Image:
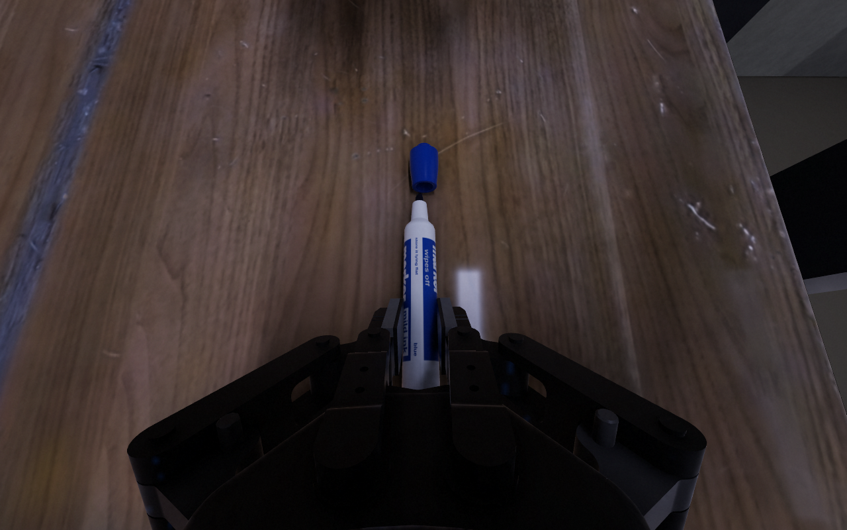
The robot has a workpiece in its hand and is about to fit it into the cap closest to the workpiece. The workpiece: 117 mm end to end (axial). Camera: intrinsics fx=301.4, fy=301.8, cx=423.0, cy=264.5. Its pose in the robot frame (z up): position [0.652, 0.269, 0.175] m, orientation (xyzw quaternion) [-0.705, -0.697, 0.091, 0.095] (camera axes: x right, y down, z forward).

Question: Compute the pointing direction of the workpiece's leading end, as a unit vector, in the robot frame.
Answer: [-0.99, 0.00, -0.13]
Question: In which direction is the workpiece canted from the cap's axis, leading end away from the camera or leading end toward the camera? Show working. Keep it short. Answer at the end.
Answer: If it were straight, the workpiece would be seen about 61° from end-on
It's seen about 54° from end-on
Its tail end leans 61 - 54 = 7° toward the camera, so its leading end points away from the camera
=> away
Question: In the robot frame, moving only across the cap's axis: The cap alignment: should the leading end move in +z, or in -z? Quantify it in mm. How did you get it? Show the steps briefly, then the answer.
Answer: Move right ≈ 3.7 mm, along [0.00, 1.00, 0.00]
Move away from the camera ≈ -3.3 mm, along [0.00, 0.00, -1.00]
z: 3.7 × 0.0 + -3.3 × -1.0 = 3.3 mm
=> +z, 3.3 mm
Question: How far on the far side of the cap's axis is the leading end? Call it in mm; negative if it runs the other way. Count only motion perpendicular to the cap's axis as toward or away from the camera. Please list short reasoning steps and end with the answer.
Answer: Leading end at (418, 192), cap at (424, 187)
Gap along the axis ≈ 2.1 mm
Pushed straight in, it lands at (418, 189)
Its miss has a component of 2.7 px away from the camera
Scale that way ≈ 0.82 px/mm
Offset = 2.7 / 0.82 = 3.3 mm
=> 3.3
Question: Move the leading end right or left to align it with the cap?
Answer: right
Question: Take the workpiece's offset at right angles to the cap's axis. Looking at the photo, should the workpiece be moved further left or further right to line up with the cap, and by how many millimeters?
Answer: Further right, 3.7 mm
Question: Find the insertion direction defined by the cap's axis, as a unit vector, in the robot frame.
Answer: [-1.00, 0.00, 0.00]
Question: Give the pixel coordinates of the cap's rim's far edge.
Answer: (424, 191)
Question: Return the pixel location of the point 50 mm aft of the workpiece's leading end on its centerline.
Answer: (418, 267)
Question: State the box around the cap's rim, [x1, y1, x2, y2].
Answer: [415, 182, 433, 191]
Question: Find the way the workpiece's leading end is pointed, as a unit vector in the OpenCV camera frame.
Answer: [-0.01, -0.92, 0.38]
